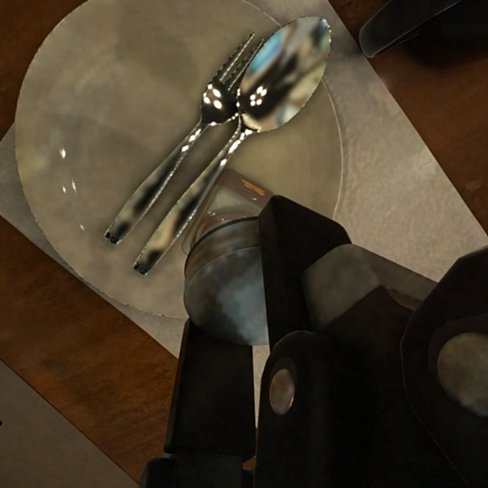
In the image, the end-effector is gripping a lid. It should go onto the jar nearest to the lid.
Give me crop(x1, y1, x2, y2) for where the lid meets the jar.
crop(120, 90, 390, 360)
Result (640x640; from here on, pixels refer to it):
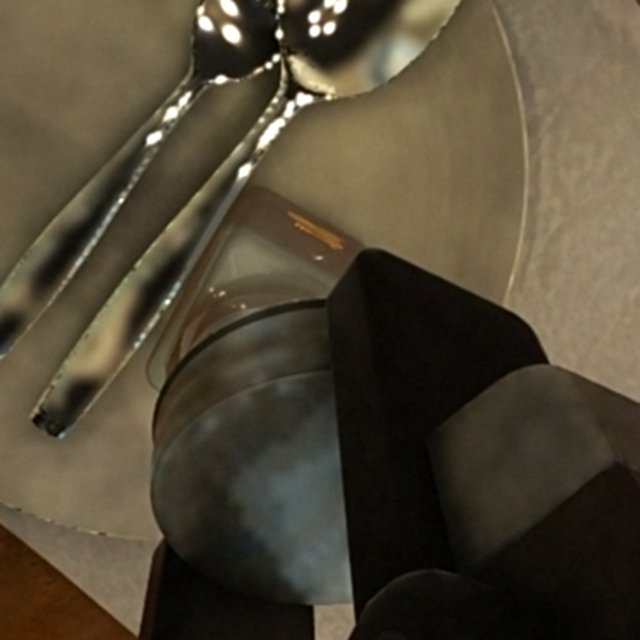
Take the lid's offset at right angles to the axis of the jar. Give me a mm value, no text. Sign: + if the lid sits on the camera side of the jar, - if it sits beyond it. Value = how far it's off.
9.3
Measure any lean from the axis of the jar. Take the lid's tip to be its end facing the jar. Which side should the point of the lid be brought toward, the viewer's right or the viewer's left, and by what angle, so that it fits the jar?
The viewer's right, 4°
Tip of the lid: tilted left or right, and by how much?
Left by 4°
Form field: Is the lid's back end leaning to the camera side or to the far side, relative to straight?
The back end leans 19° to the far side.
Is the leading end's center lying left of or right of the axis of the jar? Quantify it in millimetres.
Right, 9.3 mm
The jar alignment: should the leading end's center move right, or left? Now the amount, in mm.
Left, 9.3 mm
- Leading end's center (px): (326, 437)
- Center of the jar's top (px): (266, 392)
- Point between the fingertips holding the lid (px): (310, 438)
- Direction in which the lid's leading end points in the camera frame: [-0.03, -0.63, 0.78]
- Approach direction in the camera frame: [0.02, -0.35, 0.94]
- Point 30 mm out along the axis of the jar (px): (255, 474)
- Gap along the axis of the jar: 35.9 mm
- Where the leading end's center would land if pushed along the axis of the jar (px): (320, 347)
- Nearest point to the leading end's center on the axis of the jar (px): (251, 496)
